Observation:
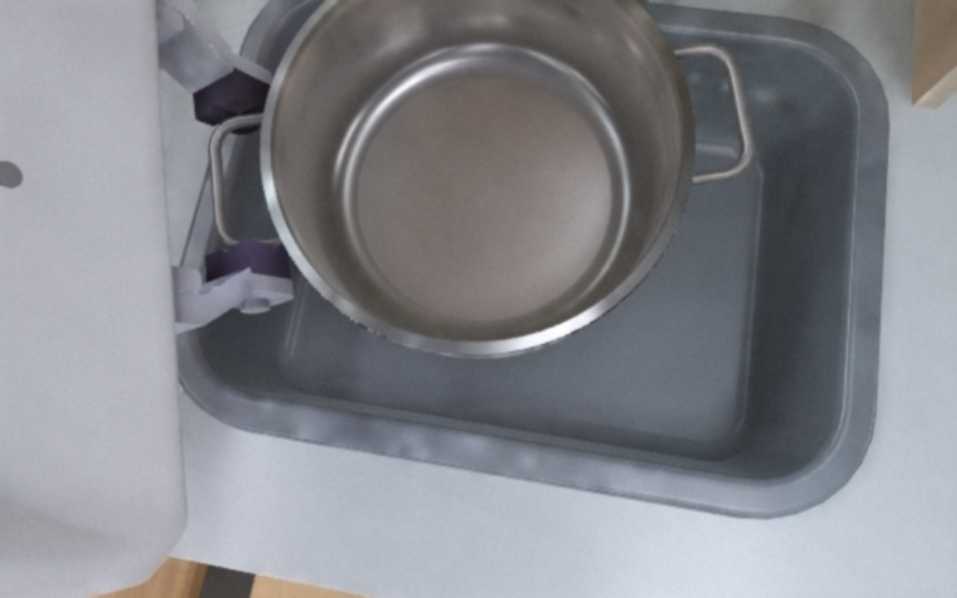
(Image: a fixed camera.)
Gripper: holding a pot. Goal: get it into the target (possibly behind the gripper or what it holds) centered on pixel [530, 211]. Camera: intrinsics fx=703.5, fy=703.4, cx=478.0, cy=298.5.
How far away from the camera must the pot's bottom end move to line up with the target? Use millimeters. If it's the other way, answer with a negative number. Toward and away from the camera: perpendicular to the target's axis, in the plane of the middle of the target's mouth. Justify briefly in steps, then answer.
Lower end at (483, 195), target at (530, 211)
Gap along the axis ≈ 4.5 mm
Pushed straight in, it lands at (483, 200)
Its miss has a component of 13.9 px away from the camera
Scale that way ≈ 2.62 px/mm
Offset = 13.9 / 2.62 = 5.3 mm
=> -5.3
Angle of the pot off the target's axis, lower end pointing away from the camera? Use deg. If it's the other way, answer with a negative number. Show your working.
Lower end at (483, 195)
50 mm back along its center line: (475, 143)
If it were straight, that would be at (474, 129)
The difference has a component of 13.6 px toward the camera
At about 3.22 px/mm, that's 13.6 / 3.22 = 4.2 mm
Its top leans asin(4.2 / 50) = 5° that way, so its lower end points away from the camera
=> 5
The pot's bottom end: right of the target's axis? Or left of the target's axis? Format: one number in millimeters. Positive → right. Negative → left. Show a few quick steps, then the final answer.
Lower end at (483, 195), target at (530, 211)
Gap along the axis ≈ 4.5 mm
Pushed straight in, it lands at (483, 200)
Its miss has a component of 45.8 px left
Scale that way ≈ 2.79 px/mm
Offset = 45.8 / 2.79 = 16.4 mm
=> -16.4
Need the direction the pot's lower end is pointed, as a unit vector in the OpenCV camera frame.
[0.05, 0.15, 0.99]
